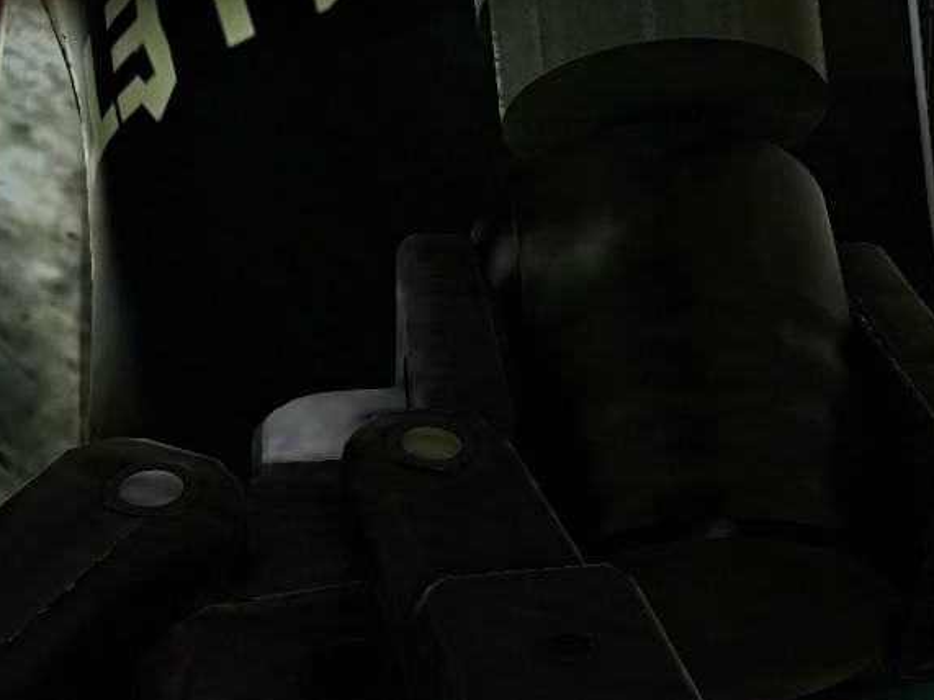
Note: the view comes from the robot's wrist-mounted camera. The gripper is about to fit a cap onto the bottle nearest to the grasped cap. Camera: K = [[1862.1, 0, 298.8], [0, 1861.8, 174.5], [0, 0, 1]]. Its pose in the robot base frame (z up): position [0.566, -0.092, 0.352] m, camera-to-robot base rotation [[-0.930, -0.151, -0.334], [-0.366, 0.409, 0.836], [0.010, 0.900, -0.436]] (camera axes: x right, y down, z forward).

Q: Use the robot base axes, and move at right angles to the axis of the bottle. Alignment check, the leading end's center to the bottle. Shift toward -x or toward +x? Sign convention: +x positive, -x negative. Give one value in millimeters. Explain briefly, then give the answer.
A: Move to the right ≈ 2.5 mm, along [-0.83, -0.56, 0.00]
Move away from the viewer ≈ -8.1 mm, along [-0.56, 0.83, 0.00]
x: 2.5 × -0.83 + -8.1 × -0.56 = 2.5 mm
So: +2.5
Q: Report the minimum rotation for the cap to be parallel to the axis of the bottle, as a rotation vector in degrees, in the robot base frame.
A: [-13, -6, 0]
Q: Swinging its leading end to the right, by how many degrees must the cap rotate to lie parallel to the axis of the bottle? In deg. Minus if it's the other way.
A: +2
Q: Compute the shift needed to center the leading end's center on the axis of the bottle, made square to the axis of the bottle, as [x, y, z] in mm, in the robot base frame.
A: [2.4, -8.1, 0.0]
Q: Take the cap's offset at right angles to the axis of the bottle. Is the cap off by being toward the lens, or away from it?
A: Away from the lens, 8.1 mm.
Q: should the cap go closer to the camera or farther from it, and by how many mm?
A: closer to the camera, 8.1 mm
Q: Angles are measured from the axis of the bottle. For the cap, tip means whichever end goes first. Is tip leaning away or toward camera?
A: away
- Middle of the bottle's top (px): (663, 119)
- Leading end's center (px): (646, 239)
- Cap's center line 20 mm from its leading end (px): (674, 434)
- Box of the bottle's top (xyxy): [502, 38, 828, 188]
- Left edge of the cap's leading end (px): (471, 260)
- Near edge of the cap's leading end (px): (631, 124)
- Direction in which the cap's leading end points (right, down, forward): [0.01, -0.76, 0.65]
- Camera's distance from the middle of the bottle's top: 16.2 cm
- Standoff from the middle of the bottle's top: 7.5 mm
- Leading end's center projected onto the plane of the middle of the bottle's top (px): (638, 162)
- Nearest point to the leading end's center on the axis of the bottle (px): (672, 198)
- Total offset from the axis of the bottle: 8.5 mm
